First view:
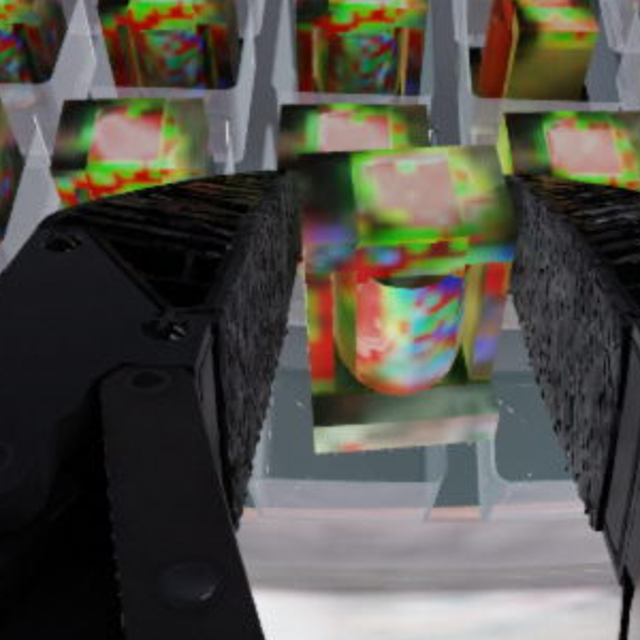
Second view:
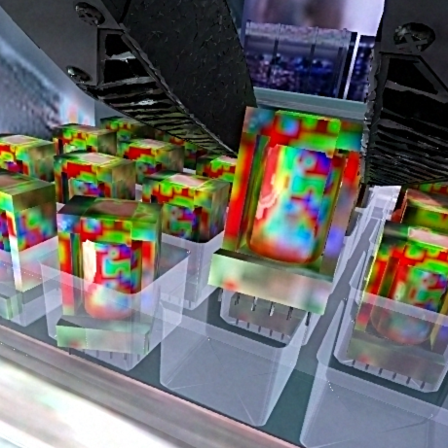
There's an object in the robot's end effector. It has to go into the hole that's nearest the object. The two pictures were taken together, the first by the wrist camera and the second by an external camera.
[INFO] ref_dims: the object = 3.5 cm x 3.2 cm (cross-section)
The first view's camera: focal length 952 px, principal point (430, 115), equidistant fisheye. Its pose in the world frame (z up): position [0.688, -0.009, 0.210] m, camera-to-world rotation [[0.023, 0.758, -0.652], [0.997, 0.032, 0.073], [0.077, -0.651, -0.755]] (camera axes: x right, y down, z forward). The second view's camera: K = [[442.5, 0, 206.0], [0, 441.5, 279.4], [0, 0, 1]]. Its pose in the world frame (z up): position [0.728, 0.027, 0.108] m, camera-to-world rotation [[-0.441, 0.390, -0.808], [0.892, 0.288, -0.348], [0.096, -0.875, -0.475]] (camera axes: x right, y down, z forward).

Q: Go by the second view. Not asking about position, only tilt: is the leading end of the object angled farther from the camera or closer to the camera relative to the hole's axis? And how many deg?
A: closer, 9 deg
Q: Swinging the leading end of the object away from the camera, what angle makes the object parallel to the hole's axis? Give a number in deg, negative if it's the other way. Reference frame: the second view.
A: 9
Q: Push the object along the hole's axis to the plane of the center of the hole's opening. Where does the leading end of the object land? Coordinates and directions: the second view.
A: (270, 306)
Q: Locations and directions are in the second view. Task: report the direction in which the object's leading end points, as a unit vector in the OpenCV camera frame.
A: [-0.16, 0.93, 0.34]
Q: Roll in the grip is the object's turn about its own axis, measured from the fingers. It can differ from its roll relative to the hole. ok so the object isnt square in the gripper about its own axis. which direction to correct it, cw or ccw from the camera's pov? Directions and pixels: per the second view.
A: cw
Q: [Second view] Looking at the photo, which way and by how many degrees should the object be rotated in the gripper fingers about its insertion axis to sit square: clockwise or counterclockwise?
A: clockwise, 6°
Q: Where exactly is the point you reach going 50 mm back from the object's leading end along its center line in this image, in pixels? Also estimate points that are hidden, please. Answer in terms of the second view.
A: (310, 126)
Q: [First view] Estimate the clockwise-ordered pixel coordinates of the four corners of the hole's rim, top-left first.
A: (249, 293), (443, 299), (450, 483), (234, 477)
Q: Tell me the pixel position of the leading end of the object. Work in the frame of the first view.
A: (393, 382)
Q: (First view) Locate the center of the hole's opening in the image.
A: (344, 385)
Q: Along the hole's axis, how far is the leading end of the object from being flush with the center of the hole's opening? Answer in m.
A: 0.004 m
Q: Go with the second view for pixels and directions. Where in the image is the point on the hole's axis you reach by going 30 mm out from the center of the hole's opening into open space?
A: (257, 207)
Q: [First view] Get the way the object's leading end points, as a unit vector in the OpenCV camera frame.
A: [-0.06, 0.76, 0.64]
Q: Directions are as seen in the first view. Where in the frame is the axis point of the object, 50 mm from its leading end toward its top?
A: (404, 201)
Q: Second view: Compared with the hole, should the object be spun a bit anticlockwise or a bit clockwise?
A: clockwise
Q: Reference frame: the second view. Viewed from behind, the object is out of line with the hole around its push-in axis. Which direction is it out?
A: Counterclockwise
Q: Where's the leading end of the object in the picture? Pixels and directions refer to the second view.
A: (272, 296)
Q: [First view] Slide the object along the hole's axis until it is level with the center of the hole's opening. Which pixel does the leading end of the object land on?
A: (392, 390)
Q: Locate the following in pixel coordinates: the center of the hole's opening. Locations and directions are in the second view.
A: (243, 296)
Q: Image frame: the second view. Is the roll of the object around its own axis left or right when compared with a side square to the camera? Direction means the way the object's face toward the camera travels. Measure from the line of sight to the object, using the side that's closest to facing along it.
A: left
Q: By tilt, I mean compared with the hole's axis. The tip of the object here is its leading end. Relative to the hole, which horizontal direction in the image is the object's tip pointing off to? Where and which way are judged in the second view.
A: Left
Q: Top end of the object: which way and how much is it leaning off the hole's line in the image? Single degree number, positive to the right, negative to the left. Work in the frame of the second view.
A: 2°
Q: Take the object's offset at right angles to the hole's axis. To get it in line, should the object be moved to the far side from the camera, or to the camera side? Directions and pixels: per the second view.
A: To the far side from the camera, 3 mm.
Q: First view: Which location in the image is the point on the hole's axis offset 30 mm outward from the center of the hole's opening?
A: (344, 312)
